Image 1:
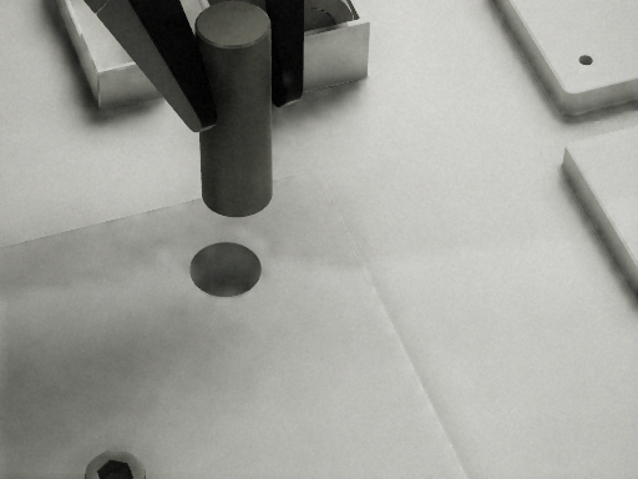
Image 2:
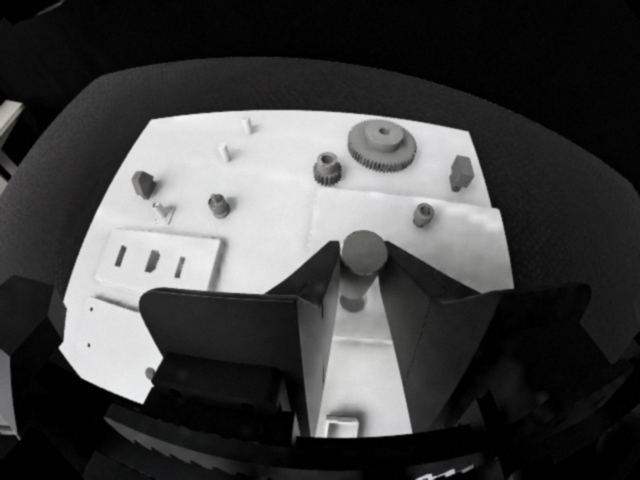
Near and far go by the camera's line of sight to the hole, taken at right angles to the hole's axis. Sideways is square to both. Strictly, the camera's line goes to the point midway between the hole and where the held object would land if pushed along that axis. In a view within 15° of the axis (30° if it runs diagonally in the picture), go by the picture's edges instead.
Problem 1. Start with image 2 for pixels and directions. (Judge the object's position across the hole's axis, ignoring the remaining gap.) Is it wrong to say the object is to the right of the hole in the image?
Yes
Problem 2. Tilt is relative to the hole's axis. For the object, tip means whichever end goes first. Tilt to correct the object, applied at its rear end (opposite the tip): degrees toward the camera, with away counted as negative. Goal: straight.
-5°
